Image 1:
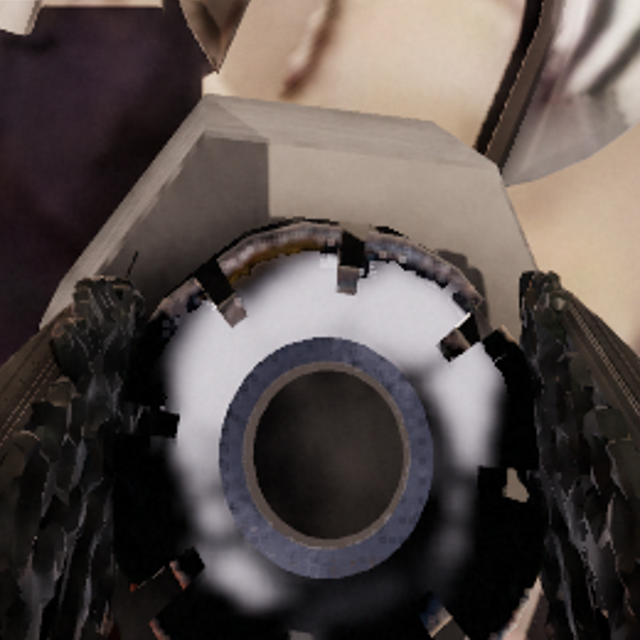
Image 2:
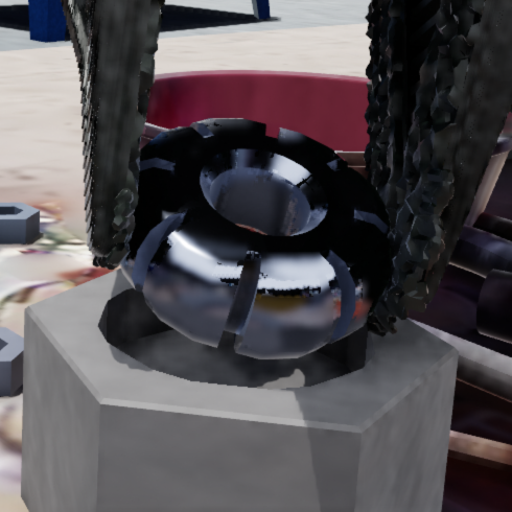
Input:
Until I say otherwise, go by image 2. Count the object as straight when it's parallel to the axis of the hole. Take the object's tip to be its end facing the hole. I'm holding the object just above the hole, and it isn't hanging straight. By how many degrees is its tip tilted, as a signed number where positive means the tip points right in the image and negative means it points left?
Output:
-10°
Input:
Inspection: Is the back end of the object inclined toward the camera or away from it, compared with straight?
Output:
The back end is inclined 24° toward the camera.
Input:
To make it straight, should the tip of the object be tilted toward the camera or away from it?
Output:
The tip should be tilted 24° toward the camera.
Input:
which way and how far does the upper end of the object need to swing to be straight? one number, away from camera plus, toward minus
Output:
+24°
